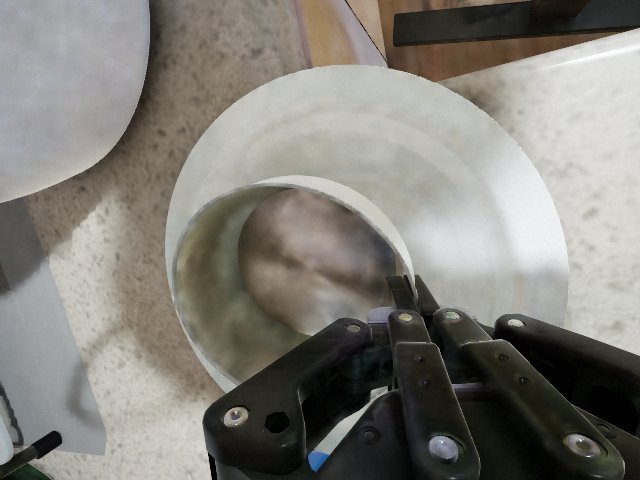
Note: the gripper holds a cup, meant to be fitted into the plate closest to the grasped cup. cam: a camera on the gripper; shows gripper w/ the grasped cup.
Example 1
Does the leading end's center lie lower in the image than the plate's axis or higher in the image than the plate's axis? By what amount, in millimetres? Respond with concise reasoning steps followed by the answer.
Leading end at (313, 267), plate at (333, 284)
Gap along the axis ≈ 19.4 mm
Pushed straight in, it lands at (324, 257)
Its miss has a component of 25.5 px toward the top of the picture
Scale that way ≈ 1.66 px/mm
Offset = 25.5 / 1.66 = 15.4 mm
Answer: 15.4 mm higher
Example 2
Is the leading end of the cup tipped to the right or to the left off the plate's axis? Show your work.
Leading end at (313, 267)
30 mm back along its center line: (295, 296)
If it were straight, that would be at (291, 286)
The difference has a component of 3.3 px to the right
At about 2.06 px/mm, that's 3.3 / 2.06 = 1.6 mm
Its back end leans asin(1.6 / 30) = 3° that way, so its leading end points to the left
Answer: left
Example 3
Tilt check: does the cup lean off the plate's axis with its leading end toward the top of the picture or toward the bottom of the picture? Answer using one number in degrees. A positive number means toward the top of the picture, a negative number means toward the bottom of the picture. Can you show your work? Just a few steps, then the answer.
Leading end at (313, 267)
30 mm back along its center line: (295, 296)
If it were straight, that would be at (291, 286)
The difference has a component of 9.7 px toward the bottom of the picture
At about 2.08 px/mm, that's 9.7 / 2.08 = 4.7 mm
Its back end leans asin(4.7 / 30) = 9° that way, so its leading end points toward the top of the picture
Answer: 9
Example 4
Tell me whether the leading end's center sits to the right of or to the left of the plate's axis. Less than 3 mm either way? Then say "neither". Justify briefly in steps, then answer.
Leading end at (313, 267), plate at (333, 284)
Gap along the axis ≈ 19.4 mm
Pushed straight in, it lands at (324, 257)
Its miss has a component of 9.0 px to the left
Scale that way ≈ 1.67 px/mm
Offset = 9.0 / 1.67 = 5.4 mm
Answer: left
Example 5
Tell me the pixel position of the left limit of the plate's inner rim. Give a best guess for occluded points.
(183, 267)
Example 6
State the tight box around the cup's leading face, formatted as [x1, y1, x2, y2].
[234, 183, 400, 339]
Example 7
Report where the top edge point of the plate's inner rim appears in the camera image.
(334, 93)
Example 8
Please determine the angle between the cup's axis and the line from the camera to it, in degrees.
31
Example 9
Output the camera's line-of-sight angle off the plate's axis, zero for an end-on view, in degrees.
25
